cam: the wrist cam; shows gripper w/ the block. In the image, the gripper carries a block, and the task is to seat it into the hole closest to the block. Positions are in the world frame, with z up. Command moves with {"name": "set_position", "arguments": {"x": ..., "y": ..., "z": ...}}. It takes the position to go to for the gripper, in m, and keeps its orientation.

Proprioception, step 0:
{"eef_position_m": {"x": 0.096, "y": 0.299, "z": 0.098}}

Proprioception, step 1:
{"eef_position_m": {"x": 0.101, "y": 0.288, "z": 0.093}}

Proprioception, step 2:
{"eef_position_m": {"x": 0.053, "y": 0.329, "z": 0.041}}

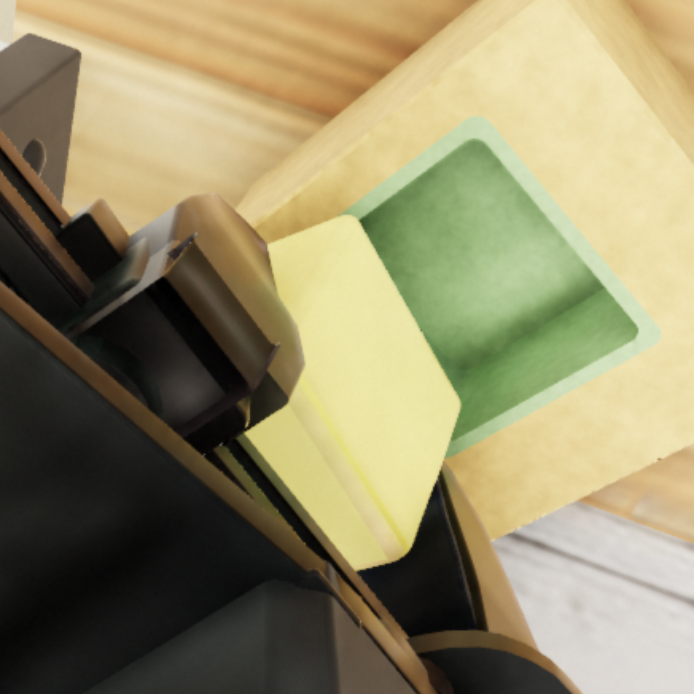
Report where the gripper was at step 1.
{"x": 0.101, "y": 0.288, "z": 0.093}

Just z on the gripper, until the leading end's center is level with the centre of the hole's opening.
{"name": "set_position", "arguments": {"x": 0.053, "y": 0.329, "z": 0.039}}

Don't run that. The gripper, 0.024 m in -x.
{"name": "set_position", "arguments": {"x": 0.029, "y": 0.329, "z": 0.041}}
